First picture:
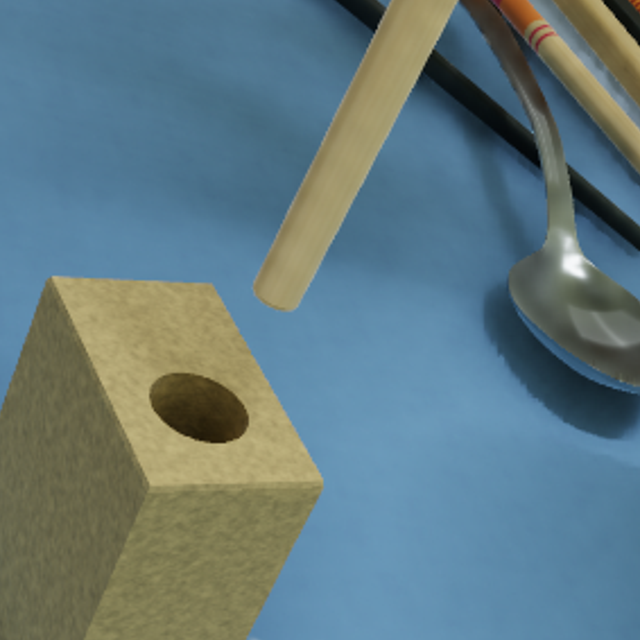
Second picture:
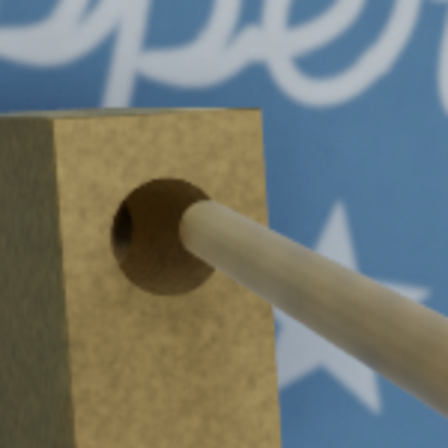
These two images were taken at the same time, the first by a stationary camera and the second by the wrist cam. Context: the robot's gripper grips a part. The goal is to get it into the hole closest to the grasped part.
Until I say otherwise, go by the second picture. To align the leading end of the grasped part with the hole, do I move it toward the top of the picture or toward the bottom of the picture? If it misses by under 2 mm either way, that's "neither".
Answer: neither

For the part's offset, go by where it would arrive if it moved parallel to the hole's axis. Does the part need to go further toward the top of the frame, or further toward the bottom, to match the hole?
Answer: Further toward the bottom

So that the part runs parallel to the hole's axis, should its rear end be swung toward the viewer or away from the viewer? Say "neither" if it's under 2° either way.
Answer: Away

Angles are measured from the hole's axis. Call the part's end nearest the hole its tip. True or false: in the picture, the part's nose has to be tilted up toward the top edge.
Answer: False

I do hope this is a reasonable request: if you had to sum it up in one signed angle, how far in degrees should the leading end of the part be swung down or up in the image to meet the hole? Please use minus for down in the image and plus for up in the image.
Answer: -6°

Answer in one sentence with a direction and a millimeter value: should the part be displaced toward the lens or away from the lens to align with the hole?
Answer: It should be displaced 1.8 mm away from the lens.

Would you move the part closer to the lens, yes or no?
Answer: No
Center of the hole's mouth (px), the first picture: (199, 407)
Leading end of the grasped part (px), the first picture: (272, 300)
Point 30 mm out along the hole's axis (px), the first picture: (323, 123)
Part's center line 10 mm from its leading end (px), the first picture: (323, 199)
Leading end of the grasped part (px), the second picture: (205, 228)
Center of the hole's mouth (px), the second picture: (168, 237)
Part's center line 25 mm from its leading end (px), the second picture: (289, 276)
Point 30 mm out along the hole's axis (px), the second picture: (310, 251)
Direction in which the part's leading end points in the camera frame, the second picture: [-0.37, -0.22, 0.90]
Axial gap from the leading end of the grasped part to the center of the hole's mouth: 13.2 mm
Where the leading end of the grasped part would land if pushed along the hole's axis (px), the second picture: (147, 222)
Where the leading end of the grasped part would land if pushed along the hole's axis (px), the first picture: (220, 416)

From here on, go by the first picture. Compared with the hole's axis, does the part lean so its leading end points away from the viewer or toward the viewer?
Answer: Toward

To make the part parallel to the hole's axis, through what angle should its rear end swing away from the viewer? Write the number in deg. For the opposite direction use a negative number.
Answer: -8
